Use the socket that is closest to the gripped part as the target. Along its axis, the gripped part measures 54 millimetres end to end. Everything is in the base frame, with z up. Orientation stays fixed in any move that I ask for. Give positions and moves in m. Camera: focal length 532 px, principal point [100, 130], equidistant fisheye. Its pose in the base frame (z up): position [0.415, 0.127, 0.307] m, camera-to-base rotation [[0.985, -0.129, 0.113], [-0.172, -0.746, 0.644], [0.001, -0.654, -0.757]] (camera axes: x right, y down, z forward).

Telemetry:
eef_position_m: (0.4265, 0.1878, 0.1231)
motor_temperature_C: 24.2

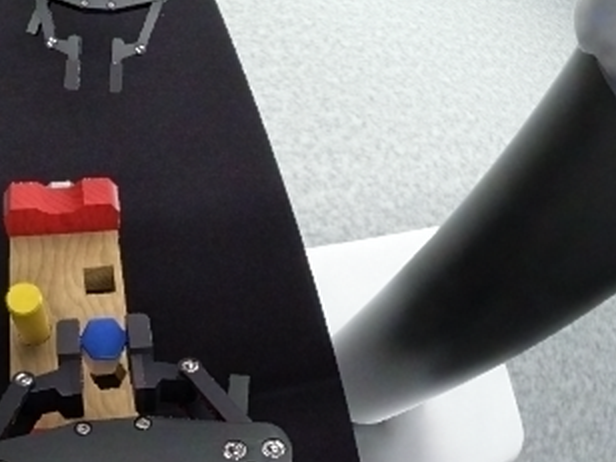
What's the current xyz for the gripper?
(0.4265, 0.1878, 0.1231)
